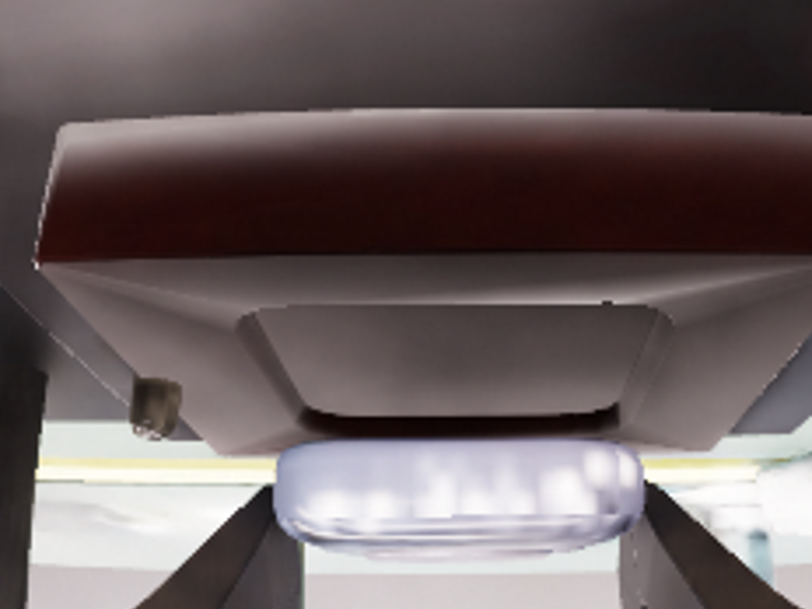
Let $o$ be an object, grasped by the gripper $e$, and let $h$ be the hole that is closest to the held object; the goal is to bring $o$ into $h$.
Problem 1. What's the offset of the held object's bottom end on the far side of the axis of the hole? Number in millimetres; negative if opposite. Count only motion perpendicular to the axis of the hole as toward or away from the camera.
-2
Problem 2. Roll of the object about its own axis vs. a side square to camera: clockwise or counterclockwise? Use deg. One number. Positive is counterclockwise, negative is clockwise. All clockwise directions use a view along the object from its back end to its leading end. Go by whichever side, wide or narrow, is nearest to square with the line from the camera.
-2
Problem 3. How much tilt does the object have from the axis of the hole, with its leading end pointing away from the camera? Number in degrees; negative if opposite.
-6
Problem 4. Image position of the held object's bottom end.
x=455, y=463
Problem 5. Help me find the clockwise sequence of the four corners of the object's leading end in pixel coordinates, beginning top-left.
x=264, y=434, x=656, y=433, x=587, y=481, x=313, y=482
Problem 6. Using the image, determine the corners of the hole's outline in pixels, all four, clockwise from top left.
x=216, y=306, x=690, y=303, x=624, y=436, x=301, y=439
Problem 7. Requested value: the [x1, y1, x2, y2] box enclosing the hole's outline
[216, 303, 690, 439]
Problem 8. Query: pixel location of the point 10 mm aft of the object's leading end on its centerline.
x=456, y=548
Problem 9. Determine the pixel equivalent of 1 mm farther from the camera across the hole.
2.5
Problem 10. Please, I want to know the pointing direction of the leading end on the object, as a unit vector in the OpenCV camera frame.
[-0.02, -0.97, 0.22]
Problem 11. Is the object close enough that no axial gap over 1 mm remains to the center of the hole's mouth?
no
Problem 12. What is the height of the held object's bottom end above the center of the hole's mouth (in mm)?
11
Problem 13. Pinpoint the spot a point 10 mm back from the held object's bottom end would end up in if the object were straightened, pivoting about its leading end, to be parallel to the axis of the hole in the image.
x=456, y=547
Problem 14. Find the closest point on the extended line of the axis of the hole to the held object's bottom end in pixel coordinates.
x=458, y=467
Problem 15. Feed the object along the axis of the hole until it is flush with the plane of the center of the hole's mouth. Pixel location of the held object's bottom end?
x=455, y=378
